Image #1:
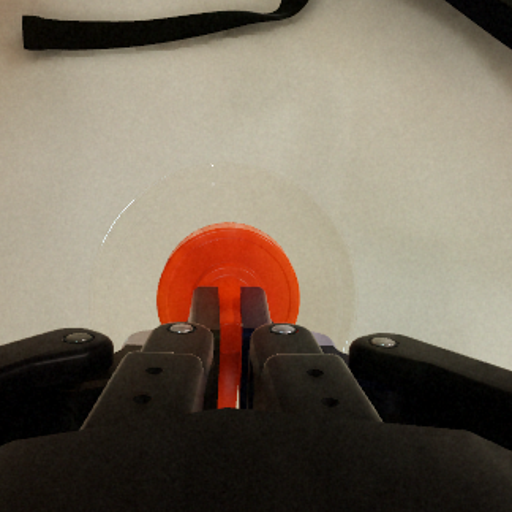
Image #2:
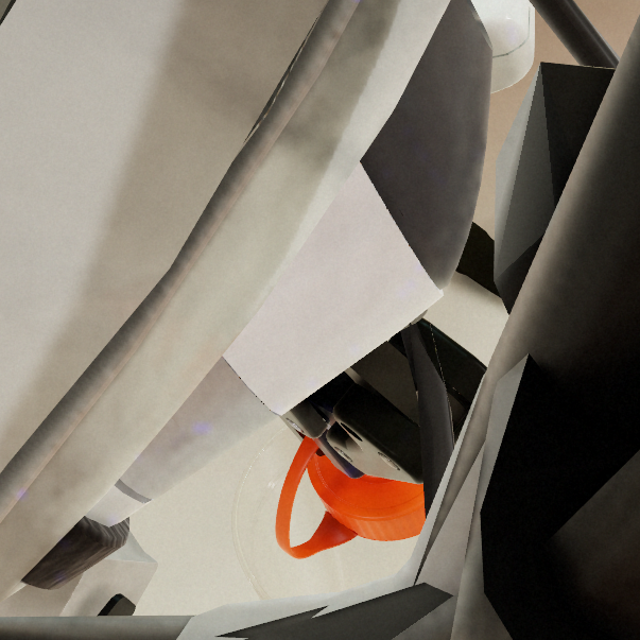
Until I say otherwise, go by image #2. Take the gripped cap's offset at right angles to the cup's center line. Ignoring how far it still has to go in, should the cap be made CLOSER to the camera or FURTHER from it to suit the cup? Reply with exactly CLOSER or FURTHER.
FURTHER

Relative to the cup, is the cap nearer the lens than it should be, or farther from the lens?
Nearer

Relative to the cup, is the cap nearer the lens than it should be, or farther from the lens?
Nearer

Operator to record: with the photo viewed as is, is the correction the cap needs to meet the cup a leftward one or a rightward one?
Rightward

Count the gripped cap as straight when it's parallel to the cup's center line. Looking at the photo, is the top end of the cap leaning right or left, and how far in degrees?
Left, 13°

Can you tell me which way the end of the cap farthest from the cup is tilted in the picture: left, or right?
Left

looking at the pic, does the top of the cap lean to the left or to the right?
left

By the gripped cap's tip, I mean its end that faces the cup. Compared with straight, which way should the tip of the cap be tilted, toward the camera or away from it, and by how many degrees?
Toward the camera, 15°

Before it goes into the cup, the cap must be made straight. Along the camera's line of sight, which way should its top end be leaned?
Away from the camera

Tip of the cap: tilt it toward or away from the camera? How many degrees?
Toward, 15°
